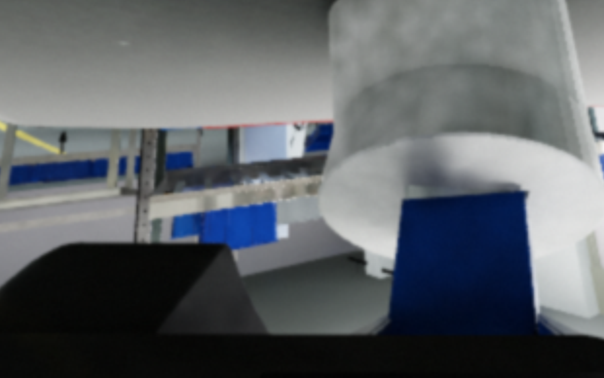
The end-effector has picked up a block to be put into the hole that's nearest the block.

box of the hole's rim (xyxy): [403, 185, 529, 241]
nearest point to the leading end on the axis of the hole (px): (462, 220)
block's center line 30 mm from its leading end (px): (471, 309)
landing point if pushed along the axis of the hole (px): (471, 216)
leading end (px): (471, 221)
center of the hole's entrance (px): (462, 216)
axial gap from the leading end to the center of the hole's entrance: 1.8 mm

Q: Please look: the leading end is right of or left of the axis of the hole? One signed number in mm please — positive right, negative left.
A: 3.5

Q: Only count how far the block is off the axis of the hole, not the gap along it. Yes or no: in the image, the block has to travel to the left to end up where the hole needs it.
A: Yes

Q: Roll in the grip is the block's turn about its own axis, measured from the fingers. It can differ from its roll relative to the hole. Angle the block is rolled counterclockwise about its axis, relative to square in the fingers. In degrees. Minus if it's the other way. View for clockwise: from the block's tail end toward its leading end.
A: 10
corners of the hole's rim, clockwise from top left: (403, 185), (529, 190), (510, 241), (406, 237)

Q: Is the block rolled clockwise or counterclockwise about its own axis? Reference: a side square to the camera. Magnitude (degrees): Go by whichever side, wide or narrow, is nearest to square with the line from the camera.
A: counterclockwise, 9 degrees

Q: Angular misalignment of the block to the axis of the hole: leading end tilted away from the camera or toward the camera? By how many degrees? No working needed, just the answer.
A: toward, 1 degree

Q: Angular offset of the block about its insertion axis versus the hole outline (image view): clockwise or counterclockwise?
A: counterclockwise
